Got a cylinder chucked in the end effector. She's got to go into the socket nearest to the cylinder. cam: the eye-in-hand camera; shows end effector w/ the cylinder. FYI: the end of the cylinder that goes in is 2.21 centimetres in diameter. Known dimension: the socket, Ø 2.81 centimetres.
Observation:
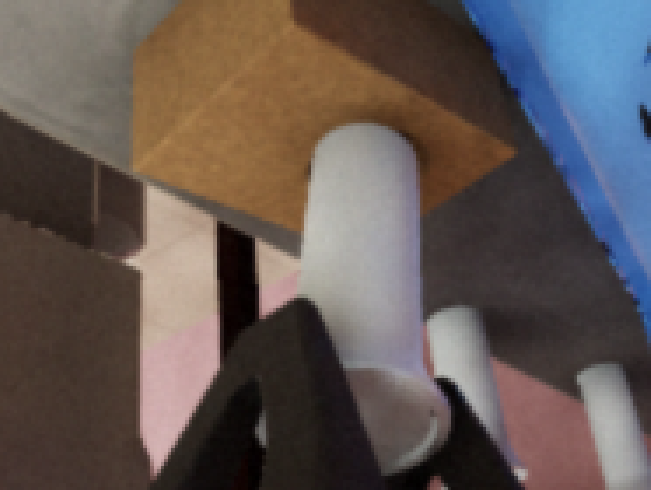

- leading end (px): x=365, y=163
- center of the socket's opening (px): x=370, y=169
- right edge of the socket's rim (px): x=432, y=160
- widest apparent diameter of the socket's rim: 126 px
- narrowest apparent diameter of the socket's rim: 75 px
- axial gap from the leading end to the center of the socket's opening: 4.7 mm
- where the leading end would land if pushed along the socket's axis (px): x=362, y=145
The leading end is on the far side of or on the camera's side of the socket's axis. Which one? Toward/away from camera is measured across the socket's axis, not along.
camera's side
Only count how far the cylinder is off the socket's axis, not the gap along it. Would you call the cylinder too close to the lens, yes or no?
Yes
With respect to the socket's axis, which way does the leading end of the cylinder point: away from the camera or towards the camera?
away
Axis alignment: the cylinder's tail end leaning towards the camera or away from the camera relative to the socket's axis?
towards
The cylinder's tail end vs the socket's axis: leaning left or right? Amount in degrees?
7 degrees left
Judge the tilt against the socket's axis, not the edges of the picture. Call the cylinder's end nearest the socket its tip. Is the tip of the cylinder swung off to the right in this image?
Yes.
